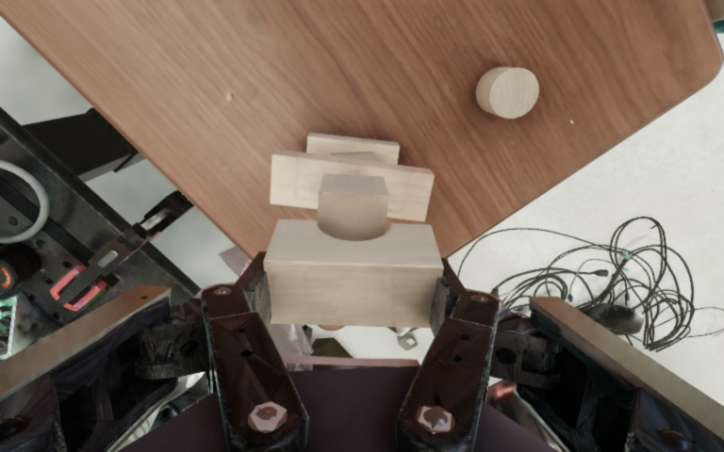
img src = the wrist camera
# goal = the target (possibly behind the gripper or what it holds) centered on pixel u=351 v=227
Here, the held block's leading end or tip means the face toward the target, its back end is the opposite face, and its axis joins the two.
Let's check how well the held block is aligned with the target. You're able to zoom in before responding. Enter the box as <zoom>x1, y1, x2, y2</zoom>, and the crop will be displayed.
<zoom>210, 80, 470, 340</zoom>
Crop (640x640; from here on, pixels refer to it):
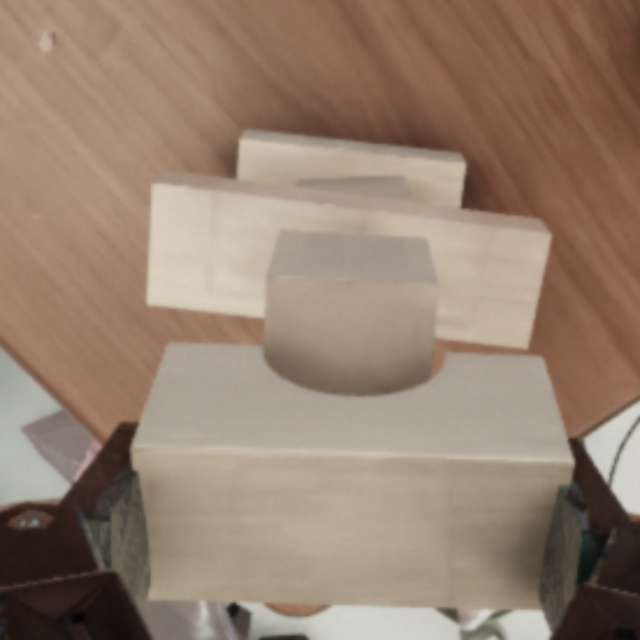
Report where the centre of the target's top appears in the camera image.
(348, 363)
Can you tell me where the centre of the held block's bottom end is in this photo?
(353, 420)
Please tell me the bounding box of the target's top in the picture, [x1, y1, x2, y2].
[260, 274, 441, 446]
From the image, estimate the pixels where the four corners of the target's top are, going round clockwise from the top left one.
(263, 274), (441, 283), (426, 446), (260, 438)
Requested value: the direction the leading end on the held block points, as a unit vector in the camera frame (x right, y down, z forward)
[0.00, -0.53, 0.85]
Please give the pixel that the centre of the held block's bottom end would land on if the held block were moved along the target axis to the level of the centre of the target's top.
(353, 407)
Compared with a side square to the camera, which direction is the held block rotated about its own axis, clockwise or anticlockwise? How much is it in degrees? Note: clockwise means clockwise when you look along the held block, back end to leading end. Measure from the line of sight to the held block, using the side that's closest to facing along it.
1 degree clockwise
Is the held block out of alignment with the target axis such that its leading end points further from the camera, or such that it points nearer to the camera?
Nearer
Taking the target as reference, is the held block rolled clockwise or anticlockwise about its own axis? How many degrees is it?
1 degree anticlockwise
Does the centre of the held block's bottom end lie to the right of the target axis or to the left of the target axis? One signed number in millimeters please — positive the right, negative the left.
1.1
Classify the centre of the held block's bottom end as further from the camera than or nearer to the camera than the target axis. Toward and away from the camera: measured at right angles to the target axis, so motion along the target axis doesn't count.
Further
